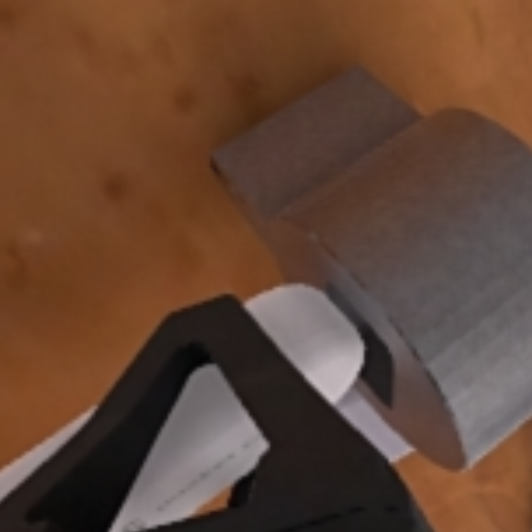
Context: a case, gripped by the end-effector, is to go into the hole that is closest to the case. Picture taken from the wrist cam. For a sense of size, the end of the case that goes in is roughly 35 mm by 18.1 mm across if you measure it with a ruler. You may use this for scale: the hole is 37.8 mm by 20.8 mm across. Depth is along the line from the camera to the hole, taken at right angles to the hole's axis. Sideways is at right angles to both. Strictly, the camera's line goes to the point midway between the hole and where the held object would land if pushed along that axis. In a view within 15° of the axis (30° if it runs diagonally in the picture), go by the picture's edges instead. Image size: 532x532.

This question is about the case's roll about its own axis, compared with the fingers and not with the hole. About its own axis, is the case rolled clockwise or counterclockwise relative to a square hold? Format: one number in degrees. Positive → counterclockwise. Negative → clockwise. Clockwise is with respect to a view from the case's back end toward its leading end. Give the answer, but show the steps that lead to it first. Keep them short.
Across its leading end, its midline runs from [319, 292] to [369, 347]
Square in the fingers, that would run from [323, 304] to [366, 336]
So it's rolled about 29° clockwise
=> -29

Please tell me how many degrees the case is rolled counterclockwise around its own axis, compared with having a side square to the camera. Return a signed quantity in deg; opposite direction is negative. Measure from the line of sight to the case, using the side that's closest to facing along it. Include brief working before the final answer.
Across its leading end, its midline runs from [319, 292] to [369, 347]
Square to the camera, that would run from [320, 288] to [368, 351]
So it's rolled about 21° counterclockwise
=> 21
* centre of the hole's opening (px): [361, 350]
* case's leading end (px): [344, 320]
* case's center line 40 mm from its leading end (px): [182, 438]
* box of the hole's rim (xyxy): [324, 273, 394, 415]
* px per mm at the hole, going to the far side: 1.0

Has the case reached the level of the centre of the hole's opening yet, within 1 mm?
yes
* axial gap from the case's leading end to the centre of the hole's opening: 0.1 mm
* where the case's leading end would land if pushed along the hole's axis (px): [344, 319]
